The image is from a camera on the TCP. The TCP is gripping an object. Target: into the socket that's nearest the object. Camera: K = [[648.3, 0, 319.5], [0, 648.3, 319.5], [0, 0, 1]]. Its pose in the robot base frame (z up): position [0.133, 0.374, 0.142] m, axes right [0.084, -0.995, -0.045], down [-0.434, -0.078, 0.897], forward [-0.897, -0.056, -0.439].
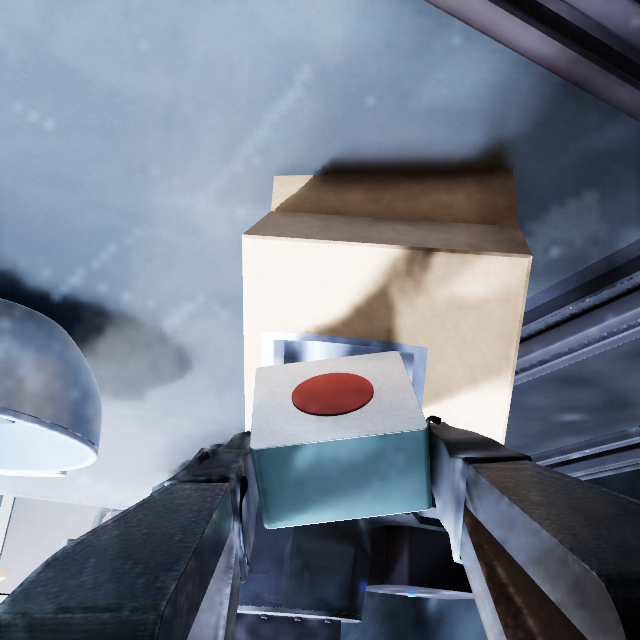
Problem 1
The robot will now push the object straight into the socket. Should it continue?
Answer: No. Swing the object's back end 13° left, pivoting on its leading end. Roll it 8° clockwise, as seen from its back end. Move the object 0.14 cm right and 0.06 cm toward the camera. Then slide it straight in.
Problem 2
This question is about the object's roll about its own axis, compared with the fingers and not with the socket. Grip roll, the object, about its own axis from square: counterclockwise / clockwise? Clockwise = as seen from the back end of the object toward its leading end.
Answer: counterclockwise
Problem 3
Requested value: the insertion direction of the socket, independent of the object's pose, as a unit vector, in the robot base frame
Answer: [-0.66, -0.20, -0.73]
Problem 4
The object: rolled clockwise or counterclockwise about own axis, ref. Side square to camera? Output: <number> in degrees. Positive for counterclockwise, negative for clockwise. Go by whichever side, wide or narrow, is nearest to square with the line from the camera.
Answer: -1
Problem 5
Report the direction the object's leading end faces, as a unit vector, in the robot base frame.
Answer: [-0.66, 0.03, -0.75]
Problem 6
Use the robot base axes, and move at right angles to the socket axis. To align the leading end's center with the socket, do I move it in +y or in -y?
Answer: -y
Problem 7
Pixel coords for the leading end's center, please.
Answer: [331, 393]
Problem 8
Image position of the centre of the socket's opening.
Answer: [341, 382]
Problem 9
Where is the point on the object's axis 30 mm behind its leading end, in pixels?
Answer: [340, 464]
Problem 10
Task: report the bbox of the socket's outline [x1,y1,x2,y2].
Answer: [273, 337, 414, 427]
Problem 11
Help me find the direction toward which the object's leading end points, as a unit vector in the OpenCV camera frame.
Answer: [-0.05, -0.39, 0.92]
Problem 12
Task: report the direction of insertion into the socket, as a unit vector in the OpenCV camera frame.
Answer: [0.17, -0.35, 0.92]
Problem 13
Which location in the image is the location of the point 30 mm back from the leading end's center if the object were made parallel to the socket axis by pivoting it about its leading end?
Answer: [309, 458]
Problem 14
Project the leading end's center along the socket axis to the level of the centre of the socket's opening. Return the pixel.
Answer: [335, 382]
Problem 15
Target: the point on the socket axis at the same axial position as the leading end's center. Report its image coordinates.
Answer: [337, 393]
